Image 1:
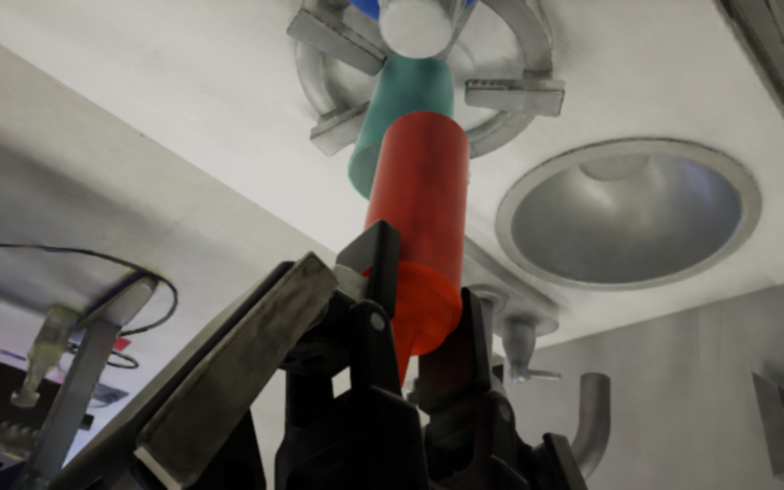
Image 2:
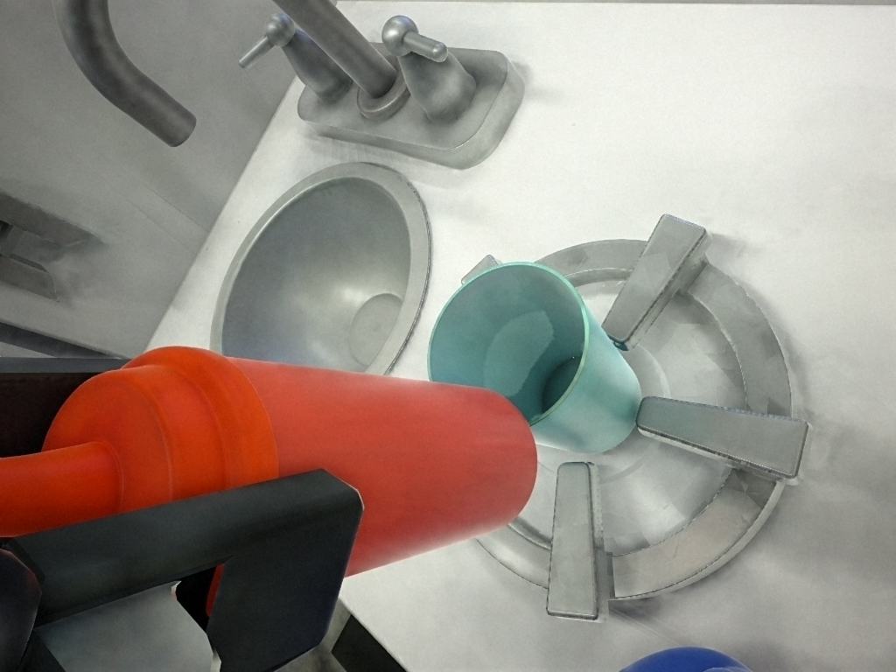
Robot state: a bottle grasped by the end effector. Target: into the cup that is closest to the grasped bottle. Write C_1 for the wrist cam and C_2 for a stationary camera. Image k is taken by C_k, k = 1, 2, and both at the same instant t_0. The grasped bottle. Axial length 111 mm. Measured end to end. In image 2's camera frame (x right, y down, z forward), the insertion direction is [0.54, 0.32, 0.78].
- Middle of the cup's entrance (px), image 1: (401, 178)
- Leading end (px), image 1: (425, 147)
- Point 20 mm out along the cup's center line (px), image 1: (396, 213)
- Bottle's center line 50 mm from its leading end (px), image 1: (414, 231)
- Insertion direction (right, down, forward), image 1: [0.12, -0.82, 0.56]
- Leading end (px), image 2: (471, 459)
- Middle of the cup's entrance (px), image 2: (501, 344)
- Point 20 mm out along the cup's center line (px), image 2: (463, 319)
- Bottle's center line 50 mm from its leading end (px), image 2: (338, 470)
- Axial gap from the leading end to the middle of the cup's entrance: 9.5 mm
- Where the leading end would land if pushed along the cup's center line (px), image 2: (490, 464)
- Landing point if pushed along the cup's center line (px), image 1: (428, 131)

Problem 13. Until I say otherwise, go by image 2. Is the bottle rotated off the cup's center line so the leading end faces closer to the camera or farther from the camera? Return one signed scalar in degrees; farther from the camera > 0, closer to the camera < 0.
8.0

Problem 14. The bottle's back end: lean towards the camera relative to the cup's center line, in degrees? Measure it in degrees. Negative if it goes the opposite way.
8.0

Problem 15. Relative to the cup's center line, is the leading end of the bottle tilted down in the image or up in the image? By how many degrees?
Up, 8.5°

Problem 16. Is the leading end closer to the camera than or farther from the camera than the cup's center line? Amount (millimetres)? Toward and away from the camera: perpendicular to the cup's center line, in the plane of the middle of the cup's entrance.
Closer, 12.9 mm

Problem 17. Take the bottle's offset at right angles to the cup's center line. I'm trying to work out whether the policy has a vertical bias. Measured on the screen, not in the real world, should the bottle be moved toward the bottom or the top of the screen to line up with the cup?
Top

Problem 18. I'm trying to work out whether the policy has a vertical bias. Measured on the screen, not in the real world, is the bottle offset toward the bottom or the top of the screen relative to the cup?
Bottom

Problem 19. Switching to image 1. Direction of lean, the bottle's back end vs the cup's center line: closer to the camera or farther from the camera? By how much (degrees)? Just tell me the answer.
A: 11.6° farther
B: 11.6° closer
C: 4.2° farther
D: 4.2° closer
B

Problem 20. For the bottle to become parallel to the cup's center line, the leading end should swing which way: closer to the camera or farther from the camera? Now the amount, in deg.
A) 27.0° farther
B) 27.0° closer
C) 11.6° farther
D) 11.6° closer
D
